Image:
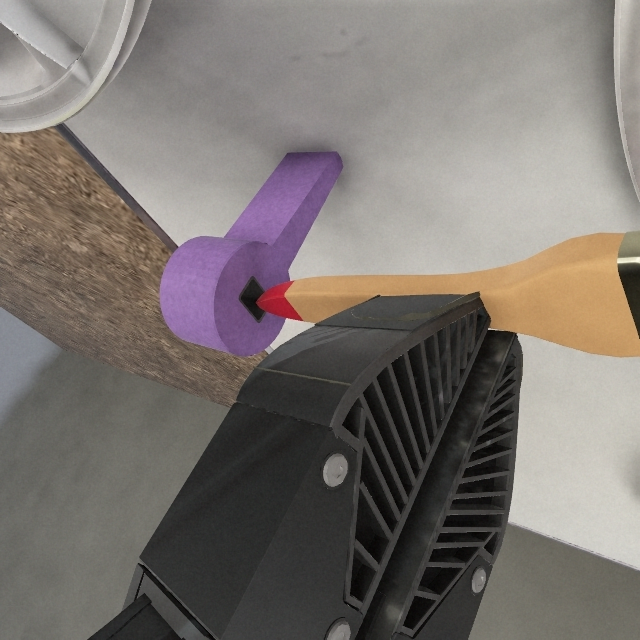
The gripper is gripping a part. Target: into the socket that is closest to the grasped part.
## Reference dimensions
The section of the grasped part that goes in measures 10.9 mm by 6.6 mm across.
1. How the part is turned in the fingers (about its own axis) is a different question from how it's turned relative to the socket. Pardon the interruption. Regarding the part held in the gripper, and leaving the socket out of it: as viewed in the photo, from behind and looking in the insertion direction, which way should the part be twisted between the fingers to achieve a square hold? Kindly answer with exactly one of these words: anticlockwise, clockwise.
anticlockwise
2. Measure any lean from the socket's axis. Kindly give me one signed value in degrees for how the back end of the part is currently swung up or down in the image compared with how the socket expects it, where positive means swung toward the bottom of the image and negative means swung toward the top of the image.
-6°
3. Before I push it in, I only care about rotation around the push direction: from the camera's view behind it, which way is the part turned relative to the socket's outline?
Clockwise
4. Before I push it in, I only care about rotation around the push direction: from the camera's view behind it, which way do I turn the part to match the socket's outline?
Counterclockwise
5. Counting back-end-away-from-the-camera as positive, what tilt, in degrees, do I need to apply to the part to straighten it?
16 degrees
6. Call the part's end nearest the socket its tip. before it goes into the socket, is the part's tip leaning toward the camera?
no
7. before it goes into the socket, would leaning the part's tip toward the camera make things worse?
no
